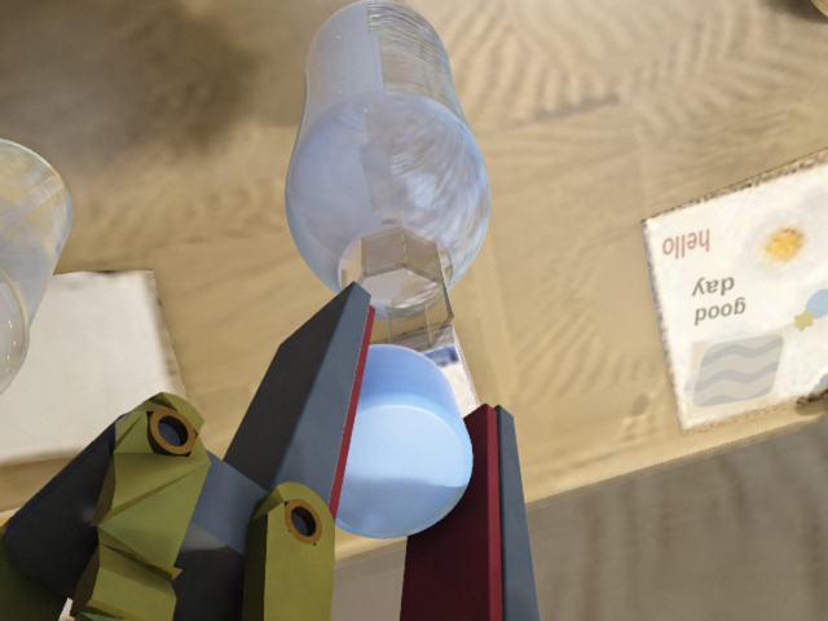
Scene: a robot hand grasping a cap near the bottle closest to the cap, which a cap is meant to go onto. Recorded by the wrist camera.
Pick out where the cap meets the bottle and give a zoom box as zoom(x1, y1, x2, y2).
zoom(190, 270, 540, 620)
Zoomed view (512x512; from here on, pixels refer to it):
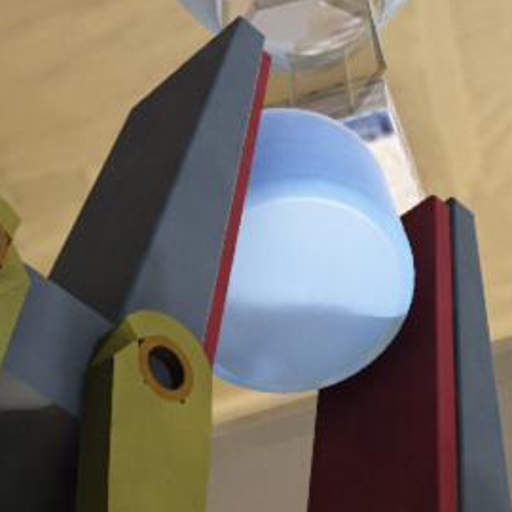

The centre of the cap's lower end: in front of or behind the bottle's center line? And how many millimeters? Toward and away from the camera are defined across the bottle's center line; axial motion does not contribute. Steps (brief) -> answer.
Leading end at (275, 209), bottle at (304, 61)
Gap along the axis ≈ 30.1 mm
Pushed straight on, it lands at (271, 91)
Its miss has a component of 27.5 px away from the viewer
Scale that way ≈ 5.23 px/mm
Offset = 27.5 / 5.23 = 5.3 mm
Answer: 5.3 mm behind

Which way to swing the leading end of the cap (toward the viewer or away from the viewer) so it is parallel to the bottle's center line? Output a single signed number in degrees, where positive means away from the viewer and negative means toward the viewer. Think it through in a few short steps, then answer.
If it were straight, the cap would be seen about 39° from end-on
It's seen about 29° from end-on
Its rear end leans 39 - 29 = 10° toward the viewer, so its leading end points away from the viewer
Answer: -10

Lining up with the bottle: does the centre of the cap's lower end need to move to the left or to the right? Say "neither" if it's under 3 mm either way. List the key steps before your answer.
Leading end at (275, 209), bottle at (304, 61)
Gap along the axis ≈ 30.1 mm
Pushed straight on, it lands at (271, 91)
Its miss has a component of 35.0 px to the left
Scale that way ≈ 6.22 px/mm
Offset = 35.0 / 6.22 = 5.6 mm
Answer: right

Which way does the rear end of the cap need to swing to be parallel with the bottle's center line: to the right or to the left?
left

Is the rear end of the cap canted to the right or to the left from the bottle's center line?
right

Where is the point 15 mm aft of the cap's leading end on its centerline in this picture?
(287, 264)

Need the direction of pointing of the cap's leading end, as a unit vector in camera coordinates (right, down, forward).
[-0.14, -0.36, 0.92]

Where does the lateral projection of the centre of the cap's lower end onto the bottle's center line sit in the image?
(314, 176)
